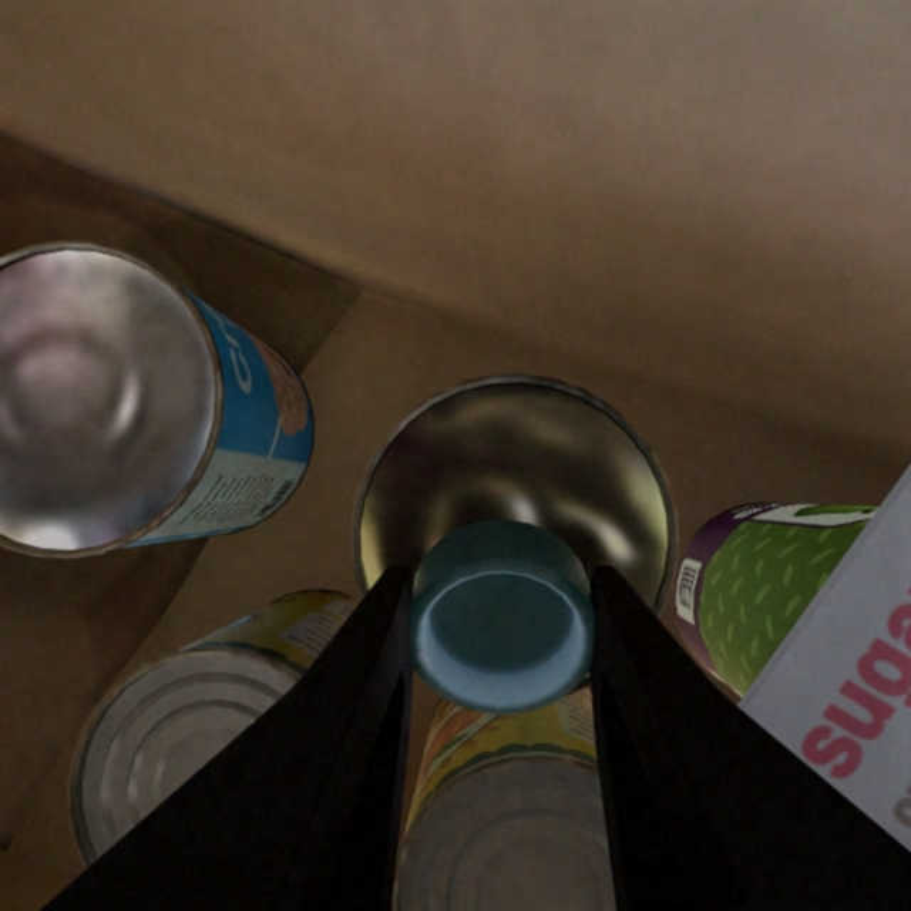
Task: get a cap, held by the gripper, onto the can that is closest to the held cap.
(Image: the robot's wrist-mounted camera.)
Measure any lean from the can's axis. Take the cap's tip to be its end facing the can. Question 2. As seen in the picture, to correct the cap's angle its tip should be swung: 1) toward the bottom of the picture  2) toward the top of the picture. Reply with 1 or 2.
1
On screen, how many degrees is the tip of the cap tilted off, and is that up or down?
27°, up
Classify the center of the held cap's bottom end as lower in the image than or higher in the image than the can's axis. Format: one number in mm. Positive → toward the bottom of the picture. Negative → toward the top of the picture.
9.0
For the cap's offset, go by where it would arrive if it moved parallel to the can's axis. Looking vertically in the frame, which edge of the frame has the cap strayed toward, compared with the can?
The bottom edge
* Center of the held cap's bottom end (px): [500, 596]
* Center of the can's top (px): [512, 536]
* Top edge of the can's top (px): [512, 382]
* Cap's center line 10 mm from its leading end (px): [501, 635]
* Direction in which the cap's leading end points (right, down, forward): [0.04, -0.40, 0.92]
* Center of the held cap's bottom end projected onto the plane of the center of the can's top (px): [499, 587]
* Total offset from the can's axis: 9.3 mm
